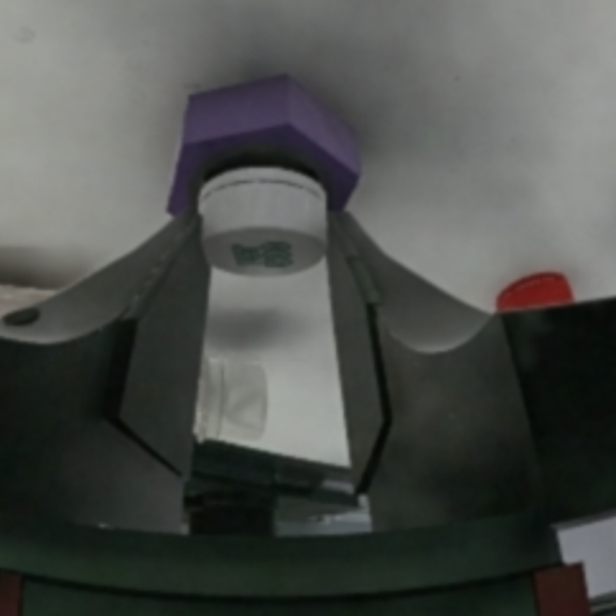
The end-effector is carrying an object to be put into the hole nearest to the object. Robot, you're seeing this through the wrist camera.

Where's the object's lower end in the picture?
(262, 200)
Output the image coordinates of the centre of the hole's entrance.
(261, 196)
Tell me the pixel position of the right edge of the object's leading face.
(325, 200)
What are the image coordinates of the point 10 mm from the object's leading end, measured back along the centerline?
(262, 237)
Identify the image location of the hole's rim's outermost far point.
(261, 234)
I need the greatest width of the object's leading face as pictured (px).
125
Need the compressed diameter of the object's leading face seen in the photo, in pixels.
60
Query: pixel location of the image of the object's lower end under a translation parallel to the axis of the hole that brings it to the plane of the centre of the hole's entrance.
(262, 187)
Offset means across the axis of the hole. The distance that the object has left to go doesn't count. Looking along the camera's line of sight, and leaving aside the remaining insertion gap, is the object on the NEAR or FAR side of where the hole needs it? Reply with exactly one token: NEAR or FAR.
NEAR
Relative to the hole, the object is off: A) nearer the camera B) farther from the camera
A
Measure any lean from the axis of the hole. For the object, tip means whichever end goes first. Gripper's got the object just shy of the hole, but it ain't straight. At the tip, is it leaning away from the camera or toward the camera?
Toward
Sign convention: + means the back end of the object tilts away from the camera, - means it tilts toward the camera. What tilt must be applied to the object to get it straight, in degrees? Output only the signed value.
-13
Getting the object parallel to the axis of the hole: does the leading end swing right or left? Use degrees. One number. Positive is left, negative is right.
0
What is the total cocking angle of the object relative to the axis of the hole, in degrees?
13
